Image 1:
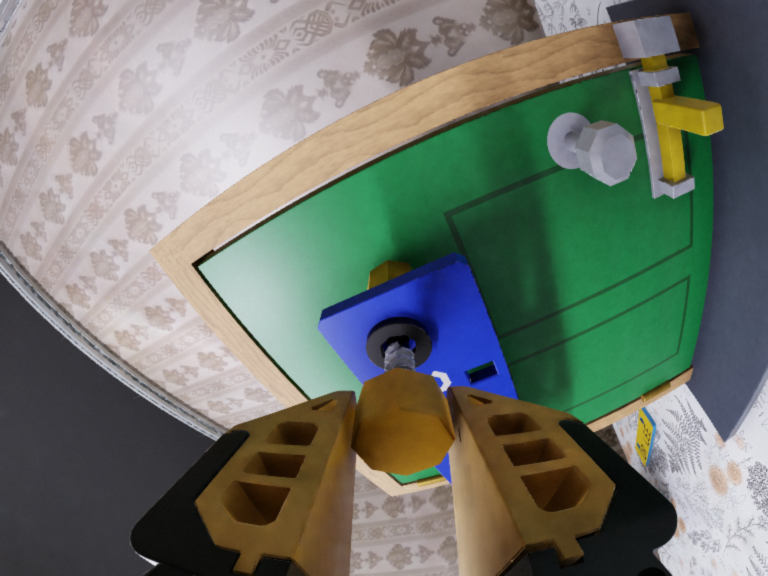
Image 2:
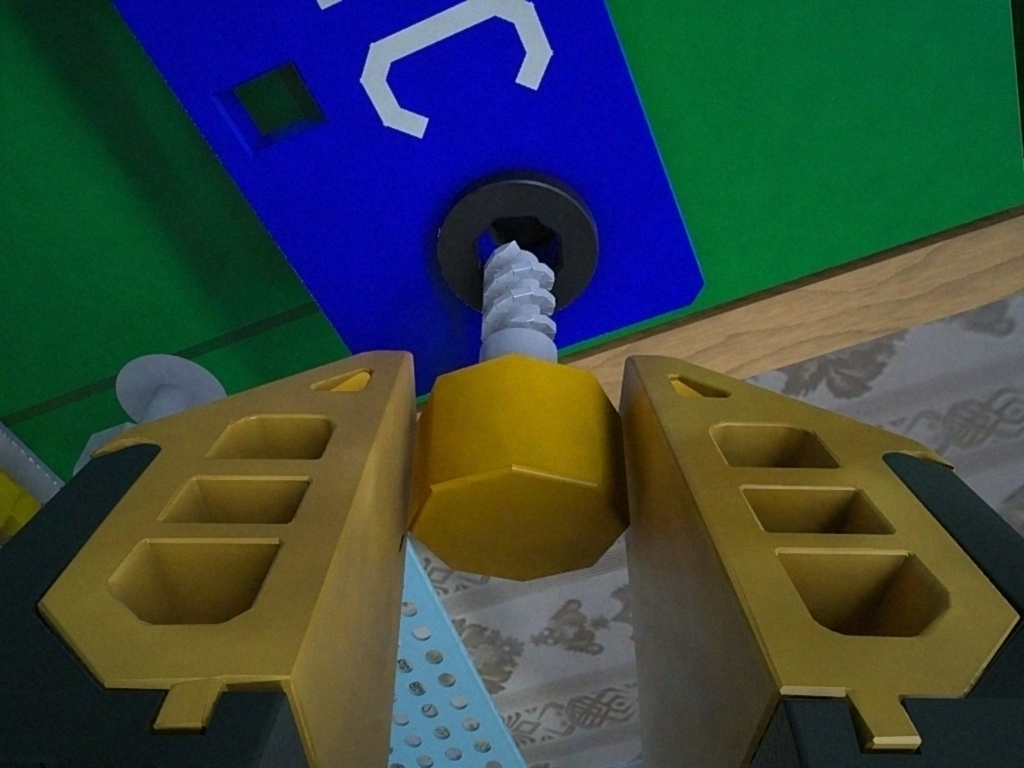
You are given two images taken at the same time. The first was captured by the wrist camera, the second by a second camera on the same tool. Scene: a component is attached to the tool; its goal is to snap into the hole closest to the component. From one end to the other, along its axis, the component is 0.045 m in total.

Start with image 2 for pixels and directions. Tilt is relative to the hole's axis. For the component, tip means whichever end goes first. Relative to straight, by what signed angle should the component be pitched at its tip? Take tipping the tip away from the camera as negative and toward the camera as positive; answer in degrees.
-12°
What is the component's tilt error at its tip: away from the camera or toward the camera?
The tip is off by 12° toward the camera.
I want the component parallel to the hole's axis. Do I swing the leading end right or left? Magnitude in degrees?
0°
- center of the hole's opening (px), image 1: (399, 349)
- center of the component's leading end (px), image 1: (399, 352)
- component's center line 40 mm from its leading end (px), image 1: (402, 432)
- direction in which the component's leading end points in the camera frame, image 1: [0.02, -0.34, 0.94]
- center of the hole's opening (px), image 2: (518, 255)
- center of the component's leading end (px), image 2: (518, 263)
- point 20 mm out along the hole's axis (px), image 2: (517, 334)
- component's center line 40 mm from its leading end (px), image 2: (518, 496)
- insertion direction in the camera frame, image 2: [0.01, -0.63, 0.78]
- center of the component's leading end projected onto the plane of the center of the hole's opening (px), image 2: (518, 256)
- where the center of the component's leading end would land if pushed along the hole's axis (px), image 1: (398, 348)
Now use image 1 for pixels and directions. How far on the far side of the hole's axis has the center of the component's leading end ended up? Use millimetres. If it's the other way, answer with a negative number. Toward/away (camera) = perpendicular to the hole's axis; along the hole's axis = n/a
-0.3
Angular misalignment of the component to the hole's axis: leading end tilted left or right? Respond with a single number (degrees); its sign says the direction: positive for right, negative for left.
0
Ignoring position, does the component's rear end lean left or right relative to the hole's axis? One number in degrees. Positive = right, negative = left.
0
